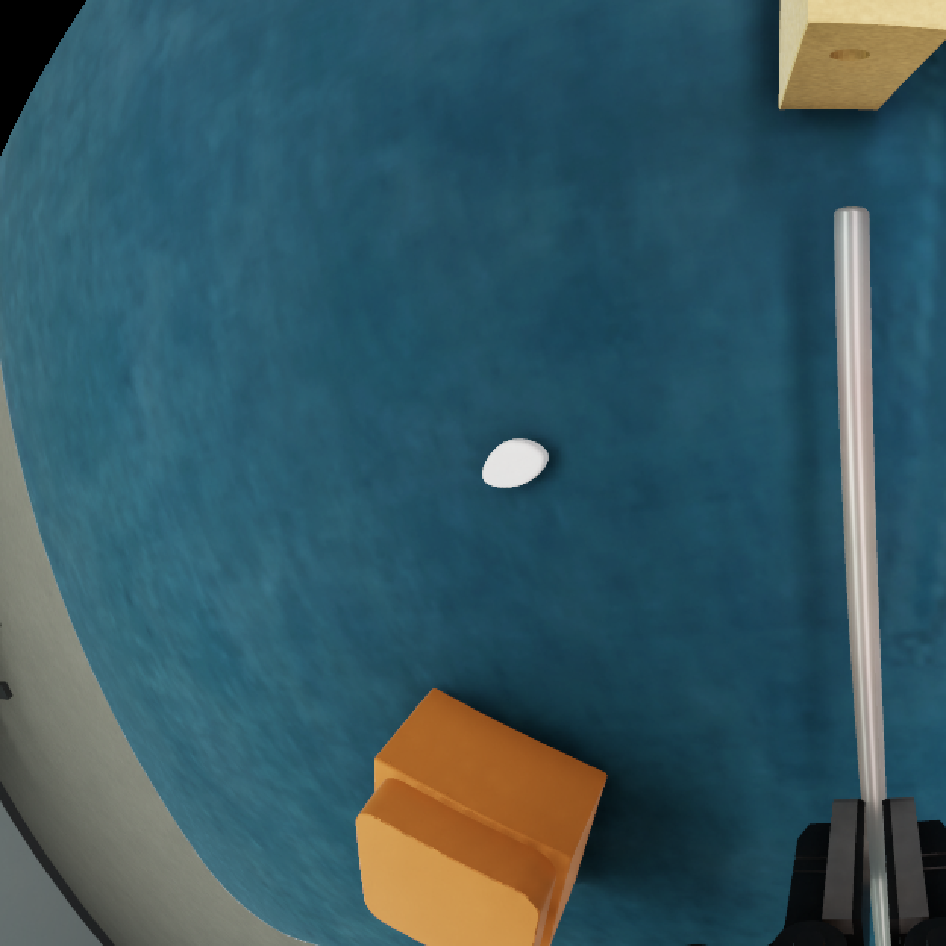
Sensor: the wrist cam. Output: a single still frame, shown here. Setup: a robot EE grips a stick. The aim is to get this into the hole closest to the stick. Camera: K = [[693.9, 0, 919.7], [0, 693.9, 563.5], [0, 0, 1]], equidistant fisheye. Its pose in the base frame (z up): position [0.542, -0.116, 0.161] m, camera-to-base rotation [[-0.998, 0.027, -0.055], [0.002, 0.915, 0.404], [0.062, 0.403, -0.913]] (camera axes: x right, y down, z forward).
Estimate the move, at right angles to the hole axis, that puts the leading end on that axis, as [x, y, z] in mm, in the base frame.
[0.2, 0.0, 1.7]
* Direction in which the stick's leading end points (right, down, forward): [-0.02, -0.95, -0.30]
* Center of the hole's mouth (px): [849, 54]
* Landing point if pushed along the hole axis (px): [851, 57]

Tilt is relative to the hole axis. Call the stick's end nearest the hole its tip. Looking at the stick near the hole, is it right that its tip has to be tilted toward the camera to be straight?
Yes

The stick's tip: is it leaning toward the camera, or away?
away

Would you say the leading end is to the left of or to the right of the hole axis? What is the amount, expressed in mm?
Right, 0.2 mm

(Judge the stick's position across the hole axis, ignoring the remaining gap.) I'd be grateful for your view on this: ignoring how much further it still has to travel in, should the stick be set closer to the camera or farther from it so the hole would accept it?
closer

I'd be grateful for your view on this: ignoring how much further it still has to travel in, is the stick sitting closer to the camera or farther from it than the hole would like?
farther
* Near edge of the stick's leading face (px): [851, 205]

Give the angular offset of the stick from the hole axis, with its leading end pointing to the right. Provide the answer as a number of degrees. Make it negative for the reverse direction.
-0.2
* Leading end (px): [851, 209]

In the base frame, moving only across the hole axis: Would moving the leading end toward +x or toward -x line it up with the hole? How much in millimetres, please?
+x, 0.2 mm
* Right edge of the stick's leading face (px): [869, 208]

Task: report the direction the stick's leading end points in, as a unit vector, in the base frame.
[0.01, -0.99, -0.11]
